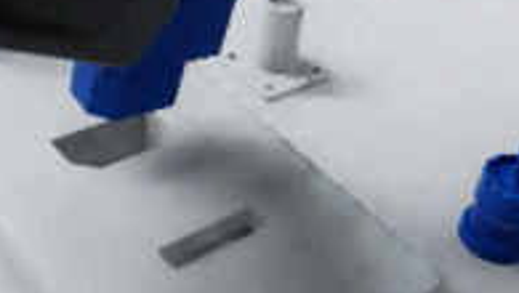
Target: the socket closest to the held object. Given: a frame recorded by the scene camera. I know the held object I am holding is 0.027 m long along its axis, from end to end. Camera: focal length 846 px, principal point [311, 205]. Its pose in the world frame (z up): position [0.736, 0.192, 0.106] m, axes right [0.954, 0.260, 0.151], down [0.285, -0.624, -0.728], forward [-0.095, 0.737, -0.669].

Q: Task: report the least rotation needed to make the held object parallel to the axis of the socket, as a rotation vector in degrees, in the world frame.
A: [0, -10, 0]
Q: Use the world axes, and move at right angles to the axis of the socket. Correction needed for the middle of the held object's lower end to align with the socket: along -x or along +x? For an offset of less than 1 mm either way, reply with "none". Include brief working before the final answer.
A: Move right ≈ -2.2 mm, along [0.91, 0.41, 0.00]
Move farther from the camera ≈ 0.6 mm, along [-0.41, 0.91, 0.00]
x: -2.2 × 0.91 + 0.6 × -0.41 = -2.2 mm
So: -x
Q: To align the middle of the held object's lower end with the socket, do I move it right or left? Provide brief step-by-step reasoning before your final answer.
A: Bottom at [130, 96], socket at [116, 139]
Gap along the axis ≈ 9.1 mm
Pushed straight in, it lands at [129, 141]
Its miss has a component of 13.2 px right
Scale that way ≈ 6.15 px/mm
Offset = 13.2 / 6.15 = 2.1 mm
So: Left
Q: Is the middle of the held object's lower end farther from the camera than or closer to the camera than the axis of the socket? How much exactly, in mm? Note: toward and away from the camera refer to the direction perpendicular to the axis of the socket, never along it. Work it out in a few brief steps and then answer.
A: Bottom at [130, 96], socket at [116, 139]
Gap along the axis ≈ 9.1 mm
Pushed straight in, it lands at [129, 141]
Its miss has a component of 2.1 px closer to the camera
Scale that way ≈ 3.79 px/mm
Offset = 2.1 / 3.79 = 0.6 mm
So: 0.6 mm closer
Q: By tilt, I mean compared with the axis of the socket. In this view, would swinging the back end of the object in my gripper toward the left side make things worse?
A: No
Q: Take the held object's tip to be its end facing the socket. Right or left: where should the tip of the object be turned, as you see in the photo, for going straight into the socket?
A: right
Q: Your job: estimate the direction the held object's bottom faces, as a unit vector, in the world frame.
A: [-0.18, 0.00, -0.98]
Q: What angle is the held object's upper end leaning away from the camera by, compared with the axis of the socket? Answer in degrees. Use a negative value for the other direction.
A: -4
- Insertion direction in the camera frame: [-0.15, 0.73, 0.67]
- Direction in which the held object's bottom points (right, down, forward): [-0.32, 0.66, 0.68]
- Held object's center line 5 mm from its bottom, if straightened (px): [130, 70]
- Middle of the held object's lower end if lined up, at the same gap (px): [116, 94]
